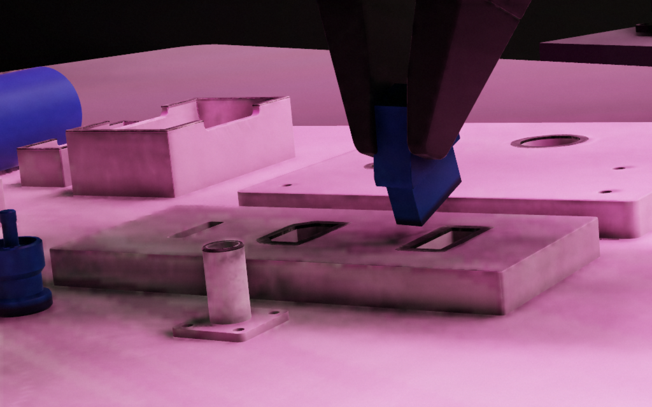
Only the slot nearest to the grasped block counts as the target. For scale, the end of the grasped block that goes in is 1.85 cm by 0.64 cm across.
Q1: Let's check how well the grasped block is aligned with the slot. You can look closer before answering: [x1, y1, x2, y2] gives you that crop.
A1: [320, 20, 610, 310]
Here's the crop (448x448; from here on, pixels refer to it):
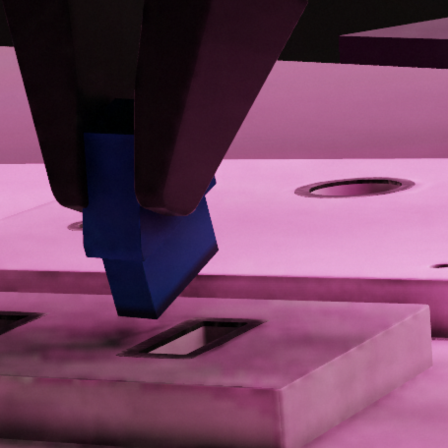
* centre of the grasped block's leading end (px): [169, 282]
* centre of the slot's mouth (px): [194, 337]
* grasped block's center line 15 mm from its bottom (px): [144, 190]
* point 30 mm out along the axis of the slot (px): [177, 122]
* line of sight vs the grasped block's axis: 61 degrees
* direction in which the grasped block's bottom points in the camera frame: [0.25, 0.85, 0.47]
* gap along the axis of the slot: 0.0068 m
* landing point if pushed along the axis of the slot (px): [172, 329]
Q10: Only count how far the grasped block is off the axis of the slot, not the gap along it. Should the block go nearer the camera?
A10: Yes
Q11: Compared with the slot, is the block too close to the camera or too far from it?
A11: Too far
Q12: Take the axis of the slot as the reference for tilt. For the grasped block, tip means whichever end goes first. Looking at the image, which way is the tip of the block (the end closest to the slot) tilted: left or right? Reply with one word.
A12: right
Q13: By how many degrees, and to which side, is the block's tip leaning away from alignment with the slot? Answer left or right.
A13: 9 degrees, right
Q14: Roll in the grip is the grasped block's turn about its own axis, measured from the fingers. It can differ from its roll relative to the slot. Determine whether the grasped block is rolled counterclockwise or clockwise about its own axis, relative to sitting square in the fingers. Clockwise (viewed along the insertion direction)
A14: clockwise
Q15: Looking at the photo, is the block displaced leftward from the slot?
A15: Yes
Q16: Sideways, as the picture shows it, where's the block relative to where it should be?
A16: Too far left
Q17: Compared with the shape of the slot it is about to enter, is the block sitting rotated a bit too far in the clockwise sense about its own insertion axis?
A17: Yes
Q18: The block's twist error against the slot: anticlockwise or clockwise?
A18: The twist error is clockwise.
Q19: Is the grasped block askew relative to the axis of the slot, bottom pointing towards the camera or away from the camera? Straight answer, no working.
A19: away
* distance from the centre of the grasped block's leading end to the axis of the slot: 0.0067 m
